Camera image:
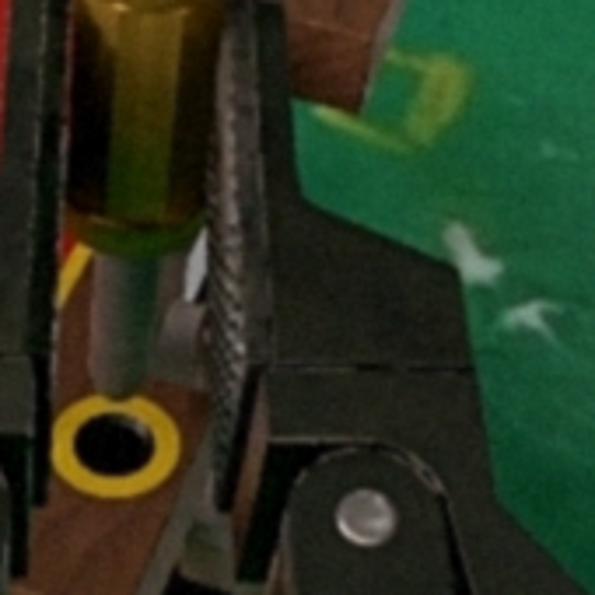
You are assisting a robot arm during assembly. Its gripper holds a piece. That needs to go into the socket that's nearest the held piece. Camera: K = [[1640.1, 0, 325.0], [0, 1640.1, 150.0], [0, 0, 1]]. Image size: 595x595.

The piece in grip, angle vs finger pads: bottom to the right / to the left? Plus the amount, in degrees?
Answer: 0°

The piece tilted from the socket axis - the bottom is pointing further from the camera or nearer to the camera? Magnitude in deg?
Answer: 2° nearer

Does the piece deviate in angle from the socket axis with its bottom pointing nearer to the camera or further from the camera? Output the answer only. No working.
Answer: nearer

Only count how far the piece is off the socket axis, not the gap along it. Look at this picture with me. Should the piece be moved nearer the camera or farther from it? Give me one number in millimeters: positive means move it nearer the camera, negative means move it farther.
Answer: +3 mm
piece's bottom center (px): (117, 388)
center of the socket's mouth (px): (114, 443)
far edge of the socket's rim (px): (116, 415)
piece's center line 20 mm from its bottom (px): (129, 240)
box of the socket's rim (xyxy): [78, 415, 150, 473]
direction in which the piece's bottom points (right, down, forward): [-0.13, 0.77, 0.62]
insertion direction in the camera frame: [-0.12, 0.75, 0.66]
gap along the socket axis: 5 mm
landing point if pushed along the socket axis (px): (115, 423)
